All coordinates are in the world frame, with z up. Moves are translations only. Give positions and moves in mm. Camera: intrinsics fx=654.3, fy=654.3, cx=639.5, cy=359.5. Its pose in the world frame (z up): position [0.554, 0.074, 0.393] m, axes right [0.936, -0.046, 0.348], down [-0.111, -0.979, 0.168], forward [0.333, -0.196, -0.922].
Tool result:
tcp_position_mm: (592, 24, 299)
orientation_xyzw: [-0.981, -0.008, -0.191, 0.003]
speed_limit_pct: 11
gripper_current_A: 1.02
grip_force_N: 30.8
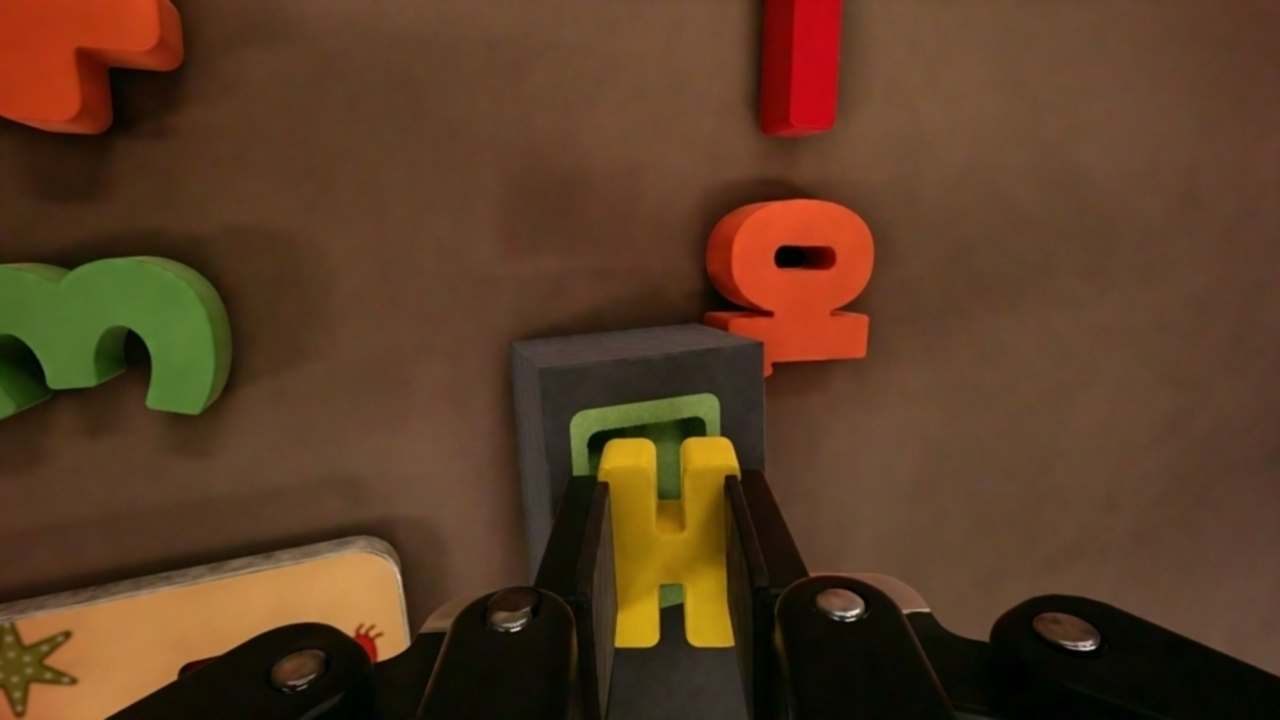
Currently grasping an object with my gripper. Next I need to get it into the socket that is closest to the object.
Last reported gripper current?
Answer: 1.02 A

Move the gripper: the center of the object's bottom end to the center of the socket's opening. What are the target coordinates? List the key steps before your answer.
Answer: Now at (592, 24, 299)
Move by (-1, 1, -6)
x: 592 - 1 = 591
y: 24 + 1 = 25
z: 299 - 6 = 293
So: (591, 25, 293)
